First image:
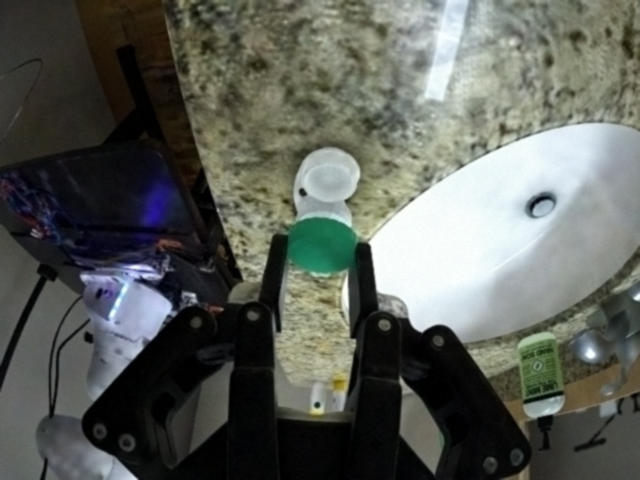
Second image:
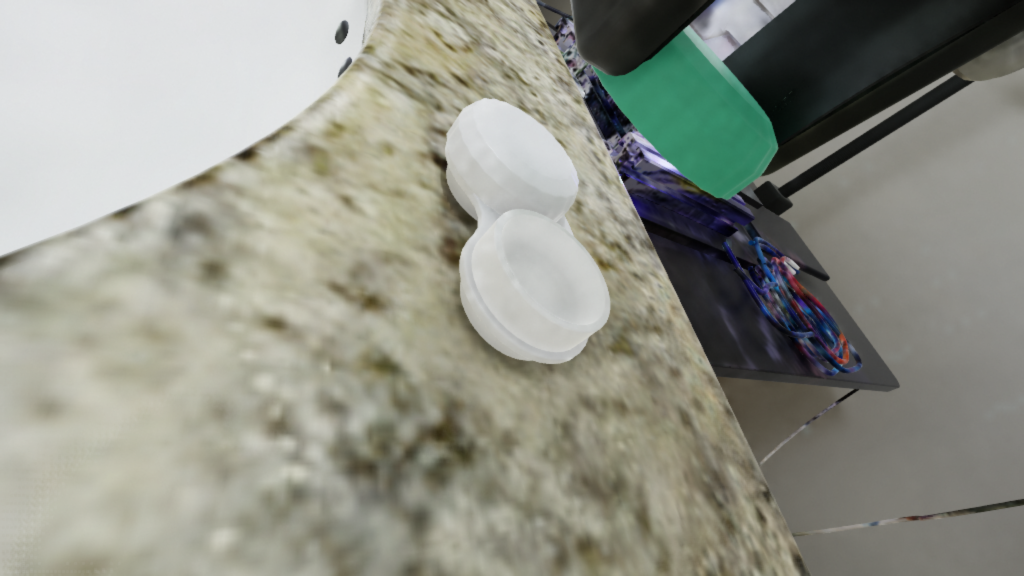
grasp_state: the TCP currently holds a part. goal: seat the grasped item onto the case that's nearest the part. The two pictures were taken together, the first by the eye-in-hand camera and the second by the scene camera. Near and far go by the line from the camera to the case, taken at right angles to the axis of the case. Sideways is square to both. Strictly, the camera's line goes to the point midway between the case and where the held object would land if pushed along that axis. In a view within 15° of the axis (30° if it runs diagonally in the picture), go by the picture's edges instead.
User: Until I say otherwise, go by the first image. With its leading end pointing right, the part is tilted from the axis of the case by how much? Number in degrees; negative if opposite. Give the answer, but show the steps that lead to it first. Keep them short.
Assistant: Leading end at [322, 240]
10 mm back along its center line: [320, 259]
If it were straight, that would be at [320, 259]
The difference has a component of 0.4 px left
At about 2.35 px/mm, that's 0.4 / 2.35 = 0.2 mm
Its back end leans asin(0.2 / 10) = 1° that way, so its leading end points right
Answer: +1
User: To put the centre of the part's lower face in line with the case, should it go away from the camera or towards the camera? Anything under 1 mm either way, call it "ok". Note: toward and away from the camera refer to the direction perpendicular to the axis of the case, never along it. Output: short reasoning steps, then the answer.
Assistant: The first image: leading end at [322, 240], case at [329, 183]
The second image: leading end at [661, 119], case at [556, 266]
Let g be the gap along the axis, d the offset away from the first image's camera, and s the offset to the right in the first image
s ≈ 0.0 mm
In the first image it looks 25.2 mm out along the axis: 0.68 g + 0.73 d = 25.2
In the second image it looks -6.1 mm across the axis (down is positive): -0.73 d - 0.68 s = -6.1
Solving: g = 28.1 mm, d = 8.4 mm
Answer: Towards
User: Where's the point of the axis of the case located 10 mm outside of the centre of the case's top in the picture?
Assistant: [327, 198]
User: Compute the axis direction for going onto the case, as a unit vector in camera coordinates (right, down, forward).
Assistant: [0.10, -0.80, 0.59]
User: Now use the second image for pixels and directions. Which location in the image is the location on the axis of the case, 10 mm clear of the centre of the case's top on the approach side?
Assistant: [594, 232]
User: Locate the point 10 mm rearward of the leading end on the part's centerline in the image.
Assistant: [717, 66]
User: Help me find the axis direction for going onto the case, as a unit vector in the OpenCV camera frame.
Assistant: [-0.58, 0.55, 0.60]
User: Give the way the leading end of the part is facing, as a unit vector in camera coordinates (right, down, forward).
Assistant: [-0.60, 0.54, 0.59]
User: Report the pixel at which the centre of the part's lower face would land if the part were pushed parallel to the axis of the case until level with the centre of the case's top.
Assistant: [546, 232]
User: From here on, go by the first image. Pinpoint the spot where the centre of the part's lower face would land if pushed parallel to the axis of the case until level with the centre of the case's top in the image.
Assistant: [327, 195]
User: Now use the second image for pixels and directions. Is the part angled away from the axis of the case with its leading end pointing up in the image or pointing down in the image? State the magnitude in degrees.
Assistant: Up, 1°
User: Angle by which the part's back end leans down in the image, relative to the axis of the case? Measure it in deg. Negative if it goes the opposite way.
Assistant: +1
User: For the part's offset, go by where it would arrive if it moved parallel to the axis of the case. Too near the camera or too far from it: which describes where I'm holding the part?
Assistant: Too far from it.
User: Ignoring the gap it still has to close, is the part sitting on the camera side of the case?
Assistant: No
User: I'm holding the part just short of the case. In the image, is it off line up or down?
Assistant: up
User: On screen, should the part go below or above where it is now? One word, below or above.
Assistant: below
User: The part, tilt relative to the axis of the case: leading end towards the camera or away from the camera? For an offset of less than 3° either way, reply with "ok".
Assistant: ok
